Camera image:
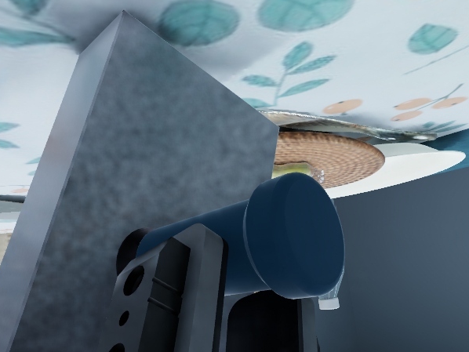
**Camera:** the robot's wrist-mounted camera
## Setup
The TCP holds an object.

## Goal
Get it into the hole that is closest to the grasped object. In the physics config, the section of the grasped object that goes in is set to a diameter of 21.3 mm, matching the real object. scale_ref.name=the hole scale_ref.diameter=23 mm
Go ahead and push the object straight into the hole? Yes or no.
No. Tilt the object's back end 4 degrees toward the bottom of the picture and 6 degrees toward the viewer, pivoting on its leading end. Then slide it straight in.

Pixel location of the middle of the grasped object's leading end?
[165, 265]

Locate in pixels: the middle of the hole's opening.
[150, 265]

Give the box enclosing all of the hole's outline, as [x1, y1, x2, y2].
[116, 227, 181, 305]

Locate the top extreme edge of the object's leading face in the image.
[159, 228]

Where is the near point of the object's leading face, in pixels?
[135, 268]

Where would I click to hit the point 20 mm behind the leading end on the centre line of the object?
[216, 253]

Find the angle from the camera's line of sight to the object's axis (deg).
42

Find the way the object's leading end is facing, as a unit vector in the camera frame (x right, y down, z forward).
[-0.69, 0.23, 0.68]

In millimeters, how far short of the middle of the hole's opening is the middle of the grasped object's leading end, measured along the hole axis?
7.0 mm

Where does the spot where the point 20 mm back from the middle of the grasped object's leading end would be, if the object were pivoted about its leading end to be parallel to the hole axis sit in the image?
[211, 259]
